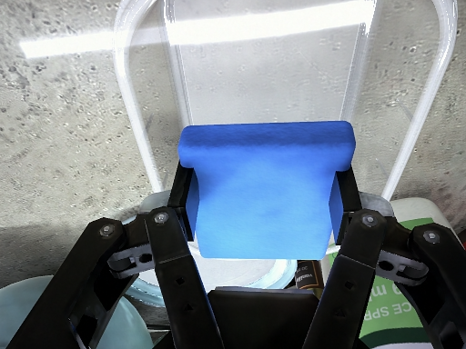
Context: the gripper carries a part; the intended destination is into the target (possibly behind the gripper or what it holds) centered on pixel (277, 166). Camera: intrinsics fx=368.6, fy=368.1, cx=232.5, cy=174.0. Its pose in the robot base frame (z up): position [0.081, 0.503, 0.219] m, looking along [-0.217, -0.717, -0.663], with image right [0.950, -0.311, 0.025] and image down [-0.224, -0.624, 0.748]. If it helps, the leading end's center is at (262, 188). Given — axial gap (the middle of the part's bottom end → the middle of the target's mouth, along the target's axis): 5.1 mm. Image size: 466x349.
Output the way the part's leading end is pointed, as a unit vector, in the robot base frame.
[0.10, -0.04, -0.99]
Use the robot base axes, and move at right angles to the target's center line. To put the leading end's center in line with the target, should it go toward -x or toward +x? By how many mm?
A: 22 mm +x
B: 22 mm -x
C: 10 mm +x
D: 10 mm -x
C
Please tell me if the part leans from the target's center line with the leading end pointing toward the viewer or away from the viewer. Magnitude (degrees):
2 degrees away
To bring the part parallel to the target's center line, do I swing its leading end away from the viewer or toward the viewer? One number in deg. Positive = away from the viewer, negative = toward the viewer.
-2
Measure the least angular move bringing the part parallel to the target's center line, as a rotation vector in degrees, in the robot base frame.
[3, 6, 0]
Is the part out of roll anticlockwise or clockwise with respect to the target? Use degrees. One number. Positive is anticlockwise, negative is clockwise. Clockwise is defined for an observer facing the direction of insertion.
0
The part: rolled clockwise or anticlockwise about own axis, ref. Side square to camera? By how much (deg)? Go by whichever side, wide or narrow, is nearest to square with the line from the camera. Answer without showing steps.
0 degrees
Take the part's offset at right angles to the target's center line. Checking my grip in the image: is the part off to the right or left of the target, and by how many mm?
Left, 8 mm
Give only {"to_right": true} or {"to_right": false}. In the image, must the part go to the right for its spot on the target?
{"to_right": true}
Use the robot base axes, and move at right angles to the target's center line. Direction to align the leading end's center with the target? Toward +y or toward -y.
+y
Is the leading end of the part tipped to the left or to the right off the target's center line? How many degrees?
6 degrees right
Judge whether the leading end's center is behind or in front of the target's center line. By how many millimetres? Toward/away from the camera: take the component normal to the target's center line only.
9 mm behind
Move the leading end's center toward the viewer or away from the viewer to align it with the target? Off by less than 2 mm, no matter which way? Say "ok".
Toward
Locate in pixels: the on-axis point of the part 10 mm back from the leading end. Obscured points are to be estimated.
(262, 203)
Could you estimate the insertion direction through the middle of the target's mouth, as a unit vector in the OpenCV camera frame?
[-0.03, -0.75, 0.66]
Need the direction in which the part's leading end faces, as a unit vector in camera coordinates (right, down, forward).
[0.08, -0.74, 0.67]
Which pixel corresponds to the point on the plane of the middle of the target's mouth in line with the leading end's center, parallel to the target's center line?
(262, 180)
